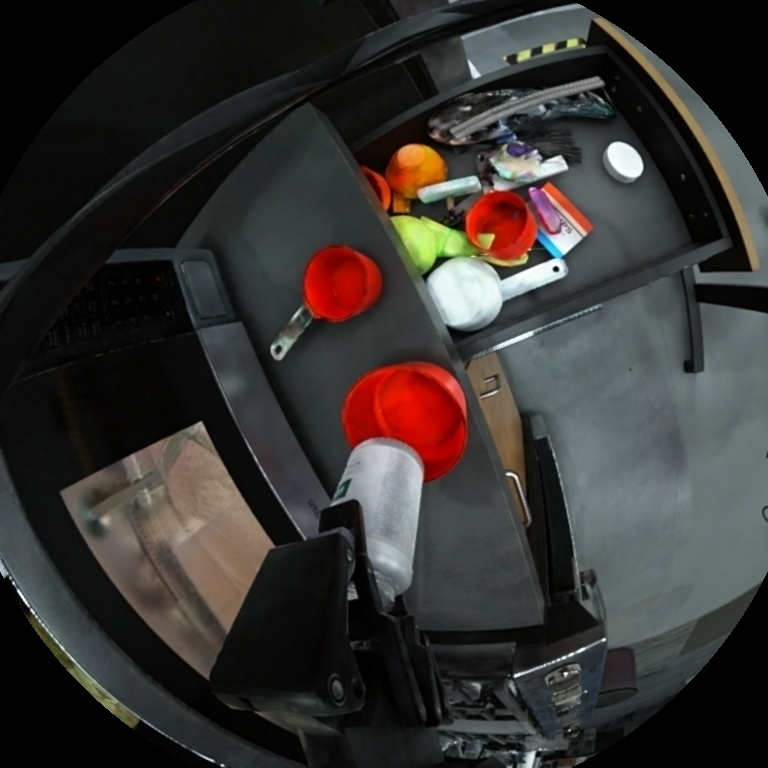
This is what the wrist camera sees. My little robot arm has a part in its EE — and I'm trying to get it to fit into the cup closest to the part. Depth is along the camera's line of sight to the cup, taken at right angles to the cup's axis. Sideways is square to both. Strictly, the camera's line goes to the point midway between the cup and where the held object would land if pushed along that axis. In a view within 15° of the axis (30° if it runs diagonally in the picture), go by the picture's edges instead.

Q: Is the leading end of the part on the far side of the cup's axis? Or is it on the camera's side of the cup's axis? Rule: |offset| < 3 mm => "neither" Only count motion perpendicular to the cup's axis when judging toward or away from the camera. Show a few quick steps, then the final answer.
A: Leading end at [386, 465], cup at [400, 430]
Gap along the axis ≈ 12.5 mm
Pushed straight in, it lands at [393, 456]
Its miss has a component of 25.3 px away from the camera
Scale that way ≈ 1.14 px/mm
Offset = 25.3 / 1.14 = 22.2 mm
So: far side
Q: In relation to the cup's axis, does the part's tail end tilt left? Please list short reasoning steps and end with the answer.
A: Leading end at [386, 465]
50 mm back along its center line: [372, 519]
If it were straight, that would be at [354, 508]
The difference has a component of 21.5 px right
At about 1.72 px/mm, that's 21.5 / 1.72 = 12.5 mm
Its tail end leans asin(12.5 / 50) = 14° that way, so its leading end points left
So: no
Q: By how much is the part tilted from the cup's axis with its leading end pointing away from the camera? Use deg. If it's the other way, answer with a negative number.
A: 0
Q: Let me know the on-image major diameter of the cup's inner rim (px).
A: 124 px
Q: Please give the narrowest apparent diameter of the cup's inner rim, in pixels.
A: 107 px
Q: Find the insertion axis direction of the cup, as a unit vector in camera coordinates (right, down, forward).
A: [0.38, -0.28, 0.88]
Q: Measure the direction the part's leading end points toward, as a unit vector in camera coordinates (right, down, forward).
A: [0.17, -0.42, 0.89]
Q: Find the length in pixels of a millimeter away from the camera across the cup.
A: 1.2
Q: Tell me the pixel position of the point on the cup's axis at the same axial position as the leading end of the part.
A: [393, 438]
